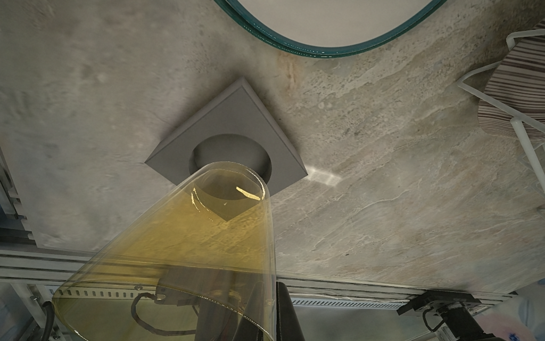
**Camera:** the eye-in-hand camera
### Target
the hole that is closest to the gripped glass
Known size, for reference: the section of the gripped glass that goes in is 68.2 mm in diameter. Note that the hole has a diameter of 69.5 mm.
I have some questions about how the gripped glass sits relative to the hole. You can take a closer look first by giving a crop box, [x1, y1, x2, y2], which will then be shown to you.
[40, 11, 370, 341]
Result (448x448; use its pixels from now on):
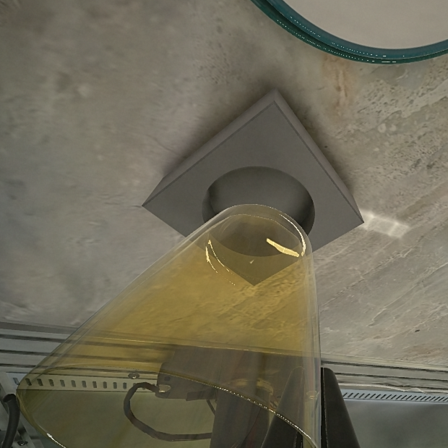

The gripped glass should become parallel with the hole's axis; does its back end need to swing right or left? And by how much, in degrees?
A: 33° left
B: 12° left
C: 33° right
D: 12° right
D

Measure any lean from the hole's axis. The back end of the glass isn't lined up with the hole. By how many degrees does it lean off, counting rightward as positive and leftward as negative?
-12°

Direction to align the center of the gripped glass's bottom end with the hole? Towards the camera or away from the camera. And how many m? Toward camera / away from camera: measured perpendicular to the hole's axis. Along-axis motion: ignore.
Towards, 0.0073 m

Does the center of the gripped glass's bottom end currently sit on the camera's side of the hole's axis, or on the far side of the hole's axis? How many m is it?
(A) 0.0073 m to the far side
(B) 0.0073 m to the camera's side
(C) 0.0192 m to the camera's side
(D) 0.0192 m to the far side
A

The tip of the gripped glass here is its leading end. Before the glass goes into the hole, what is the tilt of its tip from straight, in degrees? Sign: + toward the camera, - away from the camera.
-3°
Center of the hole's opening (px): (260, 216)
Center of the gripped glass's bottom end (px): (259, 249)
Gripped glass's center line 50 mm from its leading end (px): (228, 323)
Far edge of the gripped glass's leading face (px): (255, 285)
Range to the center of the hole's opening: 16.9 cm
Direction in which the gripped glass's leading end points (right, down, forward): [0.08, -0.51, 0.86]
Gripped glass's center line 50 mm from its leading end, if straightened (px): (252, 329)
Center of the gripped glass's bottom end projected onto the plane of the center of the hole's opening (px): (261, 226)
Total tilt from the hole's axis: 12°
